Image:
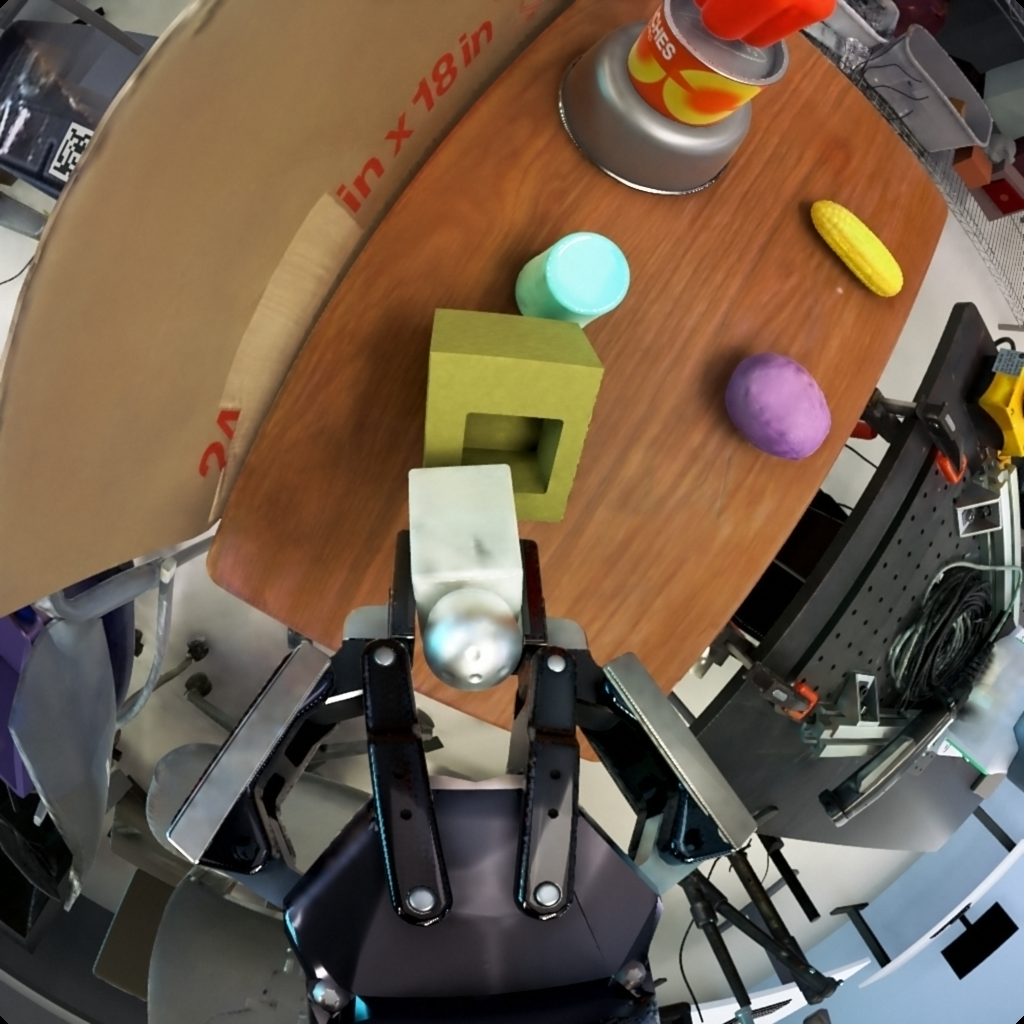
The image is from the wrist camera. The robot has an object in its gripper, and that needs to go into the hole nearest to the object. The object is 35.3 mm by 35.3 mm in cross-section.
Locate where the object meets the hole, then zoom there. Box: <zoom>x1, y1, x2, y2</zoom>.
<zoom>200, 300, 760, 860</zoom>
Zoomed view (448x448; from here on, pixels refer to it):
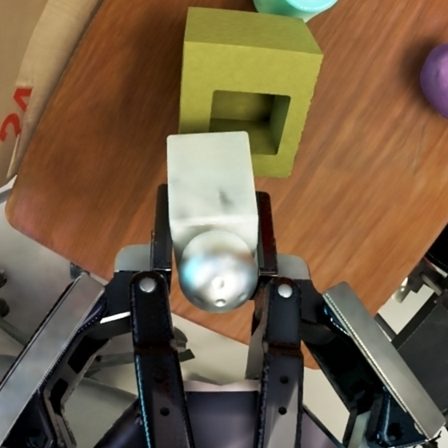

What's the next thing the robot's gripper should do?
Swing the object's tail end 2 deg left and 11 deg farther from the camera, pivoting on its leading end. Turn it 7 deg clockwise, as seen from its tail end. Move the object 19.4 mm right and 8.4 mm closer to the camera. Then push it straight in.

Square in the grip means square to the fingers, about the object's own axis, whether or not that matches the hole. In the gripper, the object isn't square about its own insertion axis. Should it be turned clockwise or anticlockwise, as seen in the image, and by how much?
clockwise, 9°

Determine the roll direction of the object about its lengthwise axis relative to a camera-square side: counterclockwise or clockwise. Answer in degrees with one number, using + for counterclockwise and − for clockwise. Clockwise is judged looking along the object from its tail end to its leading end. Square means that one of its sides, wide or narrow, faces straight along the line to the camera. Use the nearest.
-1
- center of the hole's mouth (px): [247, 124]
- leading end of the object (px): [208, 166]
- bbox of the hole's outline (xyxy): [206, 89, 291, 155]
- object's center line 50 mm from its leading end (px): [214, 239]
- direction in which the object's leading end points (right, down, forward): [-0.12, -0.52, 0.85]
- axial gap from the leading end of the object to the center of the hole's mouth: 18.5 mm
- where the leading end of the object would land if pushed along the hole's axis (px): [208, 141]
